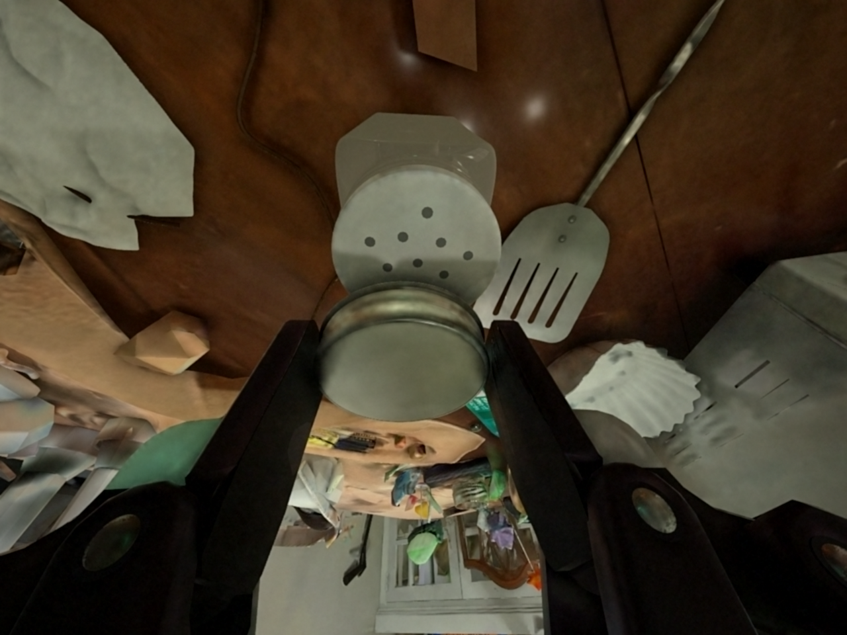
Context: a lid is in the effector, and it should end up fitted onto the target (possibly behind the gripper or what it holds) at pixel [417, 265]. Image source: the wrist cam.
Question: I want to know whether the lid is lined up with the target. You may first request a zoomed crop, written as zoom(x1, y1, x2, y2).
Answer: zoom(220, 100, 570, 450)
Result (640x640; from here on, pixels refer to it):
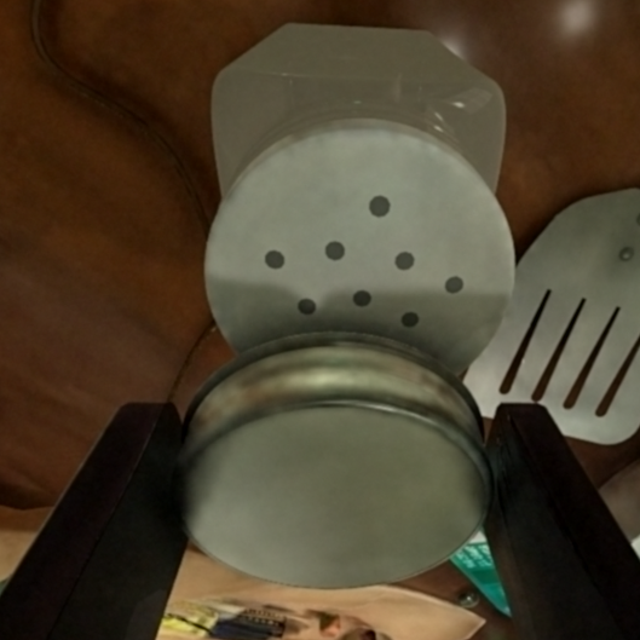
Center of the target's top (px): [362, 302]
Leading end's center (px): [336, 453]
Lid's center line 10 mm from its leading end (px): [336, 509]
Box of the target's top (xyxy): [202, 129, 515, 411]
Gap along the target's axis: 5.4 mm
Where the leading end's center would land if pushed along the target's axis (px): [337, 428]
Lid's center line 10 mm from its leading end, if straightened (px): [335, 510]

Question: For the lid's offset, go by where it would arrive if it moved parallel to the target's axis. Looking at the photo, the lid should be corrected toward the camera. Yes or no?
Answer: Yes

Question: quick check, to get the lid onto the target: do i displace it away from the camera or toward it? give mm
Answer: toward the camera, 23.1 mm
